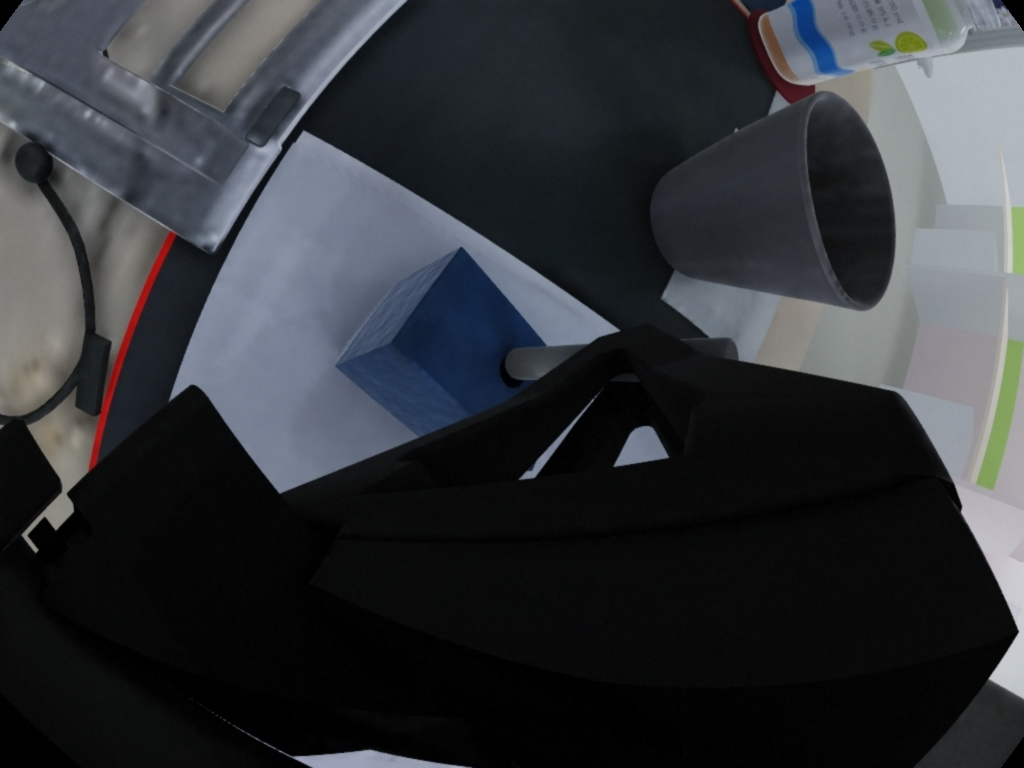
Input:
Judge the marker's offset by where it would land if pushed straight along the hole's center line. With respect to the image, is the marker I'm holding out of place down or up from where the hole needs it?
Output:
up
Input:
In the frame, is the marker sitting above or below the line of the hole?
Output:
Above
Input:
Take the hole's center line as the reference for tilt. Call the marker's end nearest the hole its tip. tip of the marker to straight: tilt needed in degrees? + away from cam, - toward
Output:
-7°
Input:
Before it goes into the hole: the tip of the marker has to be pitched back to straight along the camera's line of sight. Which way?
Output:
Toward the lens
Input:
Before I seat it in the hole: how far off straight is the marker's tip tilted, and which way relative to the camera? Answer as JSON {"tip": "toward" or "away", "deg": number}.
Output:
{"tip": "away", "deg": 7}
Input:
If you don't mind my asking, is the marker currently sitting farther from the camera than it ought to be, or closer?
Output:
farther
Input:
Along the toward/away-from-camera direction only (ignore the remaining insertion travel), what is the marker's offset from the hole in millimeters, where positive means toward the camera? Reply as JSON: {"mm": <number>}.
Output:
{"mm": -1.3}
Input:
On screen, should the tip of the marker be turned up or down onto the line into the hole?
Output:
down
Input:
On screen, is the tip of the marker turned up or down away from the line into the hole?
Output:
up
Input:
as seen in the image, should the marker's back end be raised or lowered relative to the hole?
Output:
it should be raised.
